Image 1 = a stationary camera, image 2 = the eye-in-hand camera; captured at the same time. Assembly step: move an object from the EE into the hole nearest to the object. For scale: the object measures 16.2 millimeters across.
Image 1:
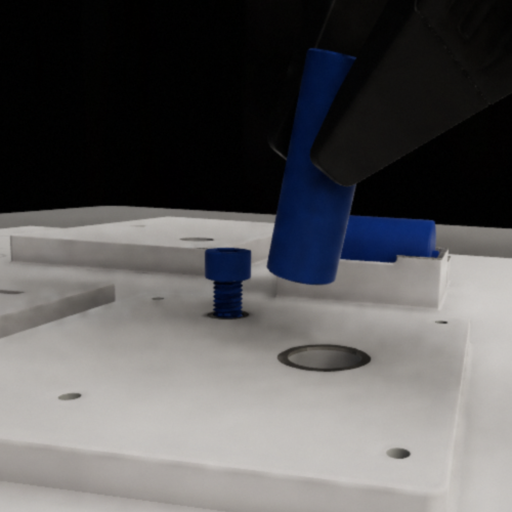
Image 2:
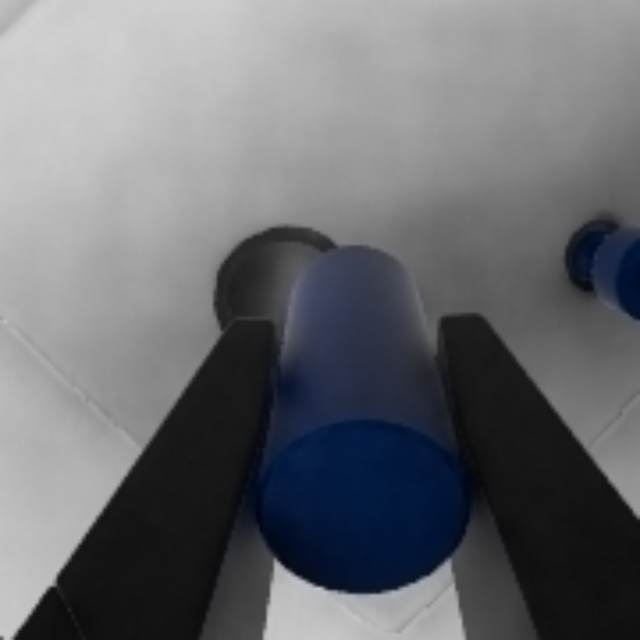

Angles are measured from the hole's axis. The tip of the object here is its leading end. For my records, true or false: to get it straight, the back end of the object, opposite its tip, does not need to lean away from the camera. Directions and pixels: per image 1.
False

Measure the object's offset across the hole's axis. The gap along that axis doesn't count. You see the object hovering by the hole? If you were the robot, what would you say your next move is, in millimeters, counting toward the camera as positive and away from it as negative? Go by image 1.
+4.2 mm

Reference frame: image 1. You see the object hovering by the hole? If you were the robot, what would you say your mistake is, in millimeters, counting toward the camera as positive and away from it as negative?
-4.2 mm

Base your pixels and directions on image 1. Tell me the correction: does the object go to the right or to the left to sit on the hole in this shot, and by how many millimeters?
To the right, 6.1 millimeters

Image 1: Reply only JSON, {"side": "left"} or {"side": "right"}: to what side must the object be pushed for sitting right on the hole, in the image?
{"side": "right"}

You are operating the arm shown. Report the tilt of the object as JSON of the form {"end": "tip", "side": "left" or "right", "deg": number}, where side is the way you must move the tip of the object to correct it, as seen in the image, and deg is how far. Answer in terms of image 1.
{"end": "tip", "side": "right", "deg": 9.7}

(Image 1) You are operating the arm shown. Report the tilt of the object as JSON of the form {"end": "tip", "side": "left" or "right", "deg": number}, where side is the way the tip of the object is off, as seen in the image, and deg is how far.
{"end": "tip", "side": "left", "deg": 9.7}

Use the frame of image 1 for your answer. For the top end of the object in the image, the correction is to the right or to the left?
left
